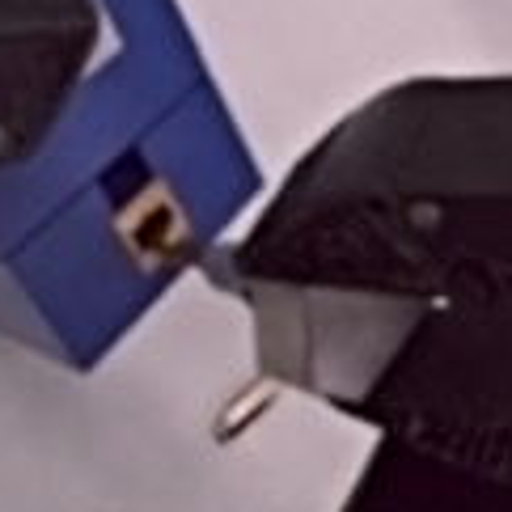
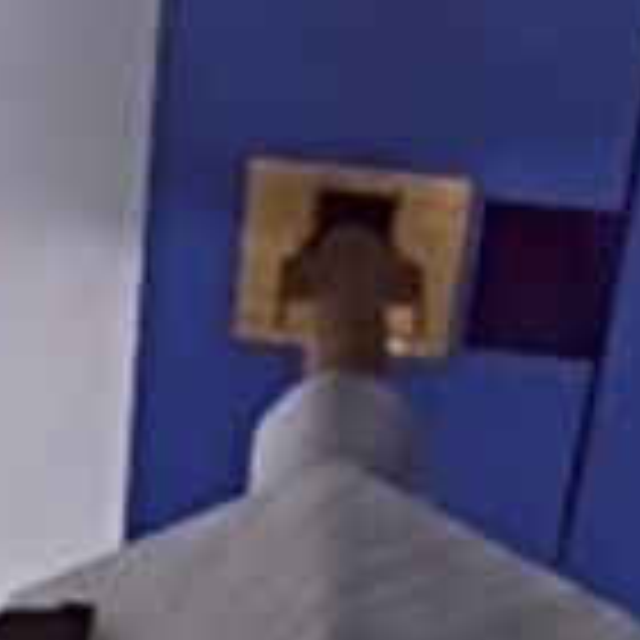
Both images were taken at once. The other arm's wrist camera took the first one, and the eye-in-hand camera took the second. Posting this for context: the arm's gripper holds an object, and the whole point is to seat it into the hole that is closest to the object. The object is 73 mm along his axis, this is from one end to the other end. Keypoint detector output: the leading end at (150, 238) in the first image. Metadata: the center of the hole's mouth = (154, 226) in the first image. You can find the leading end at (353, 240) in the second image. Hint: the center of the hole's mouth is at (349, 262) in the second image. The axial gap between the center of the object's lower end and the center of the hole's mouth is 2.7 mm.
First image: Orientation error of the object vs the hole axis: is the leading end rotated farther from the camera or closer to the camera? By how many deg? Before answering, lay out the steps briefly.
Leading end at (150, 238)
50 mm back along its center line: (291, 287)
If it were straight, that would be at (299, 273)
The difference has a component of 4.4 px closer to the camera
At about 3.17 px/mm, that's 4.4 / 3.17 = 1.4 mm
Its rear end leans asin(1.4 / 50) = 2° that way, so its leading end points farther from the camera
Answer: 2° farther
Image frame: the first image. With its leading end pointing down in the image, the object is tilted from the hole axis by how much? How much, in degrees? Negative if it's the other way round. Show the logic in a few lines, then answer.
Leading end at (150, 238)
50 mm back along its center line: (291, 287)
If it were straight, that would be at (299, 273)
The difference has a component of 15.9 px down in the image
At about 4.73 px/mm, that's 15.9 / 4.73 = 3.4 mm
Its rear end leans asin(3.4 / 50) = 4° that way, so its leading end points up in the image
Answer: -4
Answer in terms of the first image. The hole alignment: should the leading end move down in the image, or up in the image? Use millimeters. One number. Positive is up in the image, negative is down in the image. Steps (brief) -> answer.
Leading end at (150, 238), hole at (154, 226)
Gap along the axis ≈ 2.7 mm
Pushed straight in, it lands at (144, 237)
Its miss has a component of 12.5 px down in the image
Scale that way ≈ 3.96 px/mm
Offset = 12.5 / 3.96 = 3.2 mm
Answer: 3.2
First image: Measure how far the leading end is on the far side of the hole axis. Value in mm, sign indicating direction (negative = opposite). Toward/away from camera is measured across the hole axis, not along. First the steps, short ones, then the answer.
The first image: leading end at (150, 238), hole at (154, 226)
The second image: leading end at (353, 240), hole at (349, 262)
Let g be the gap along the axis, d the offset away from the first image's camera, and s the offset downward in the first image
s ≈ 3.2 mm
In the first image it looks -0.2 mm out along the axis: 0.64 g + 0.77 d - 0.01 s = -0.2
In the second image it looks 0.2 mm across the axis (right is positive): -0.83 d - 0.56 s = 0.2
Solving: g = 2.6 mm, d = -2.4 mm
Answer: -2.4
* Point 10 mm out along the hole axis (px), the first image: (179, 232)
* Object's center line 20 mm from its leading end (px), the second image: (346, 382)
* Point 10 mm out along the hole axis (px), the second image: (348, 336)
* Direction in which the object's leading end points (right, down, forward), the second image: [0.09, -0.40, 0.91]
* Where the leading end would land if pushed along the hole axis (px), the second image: (353, 221)
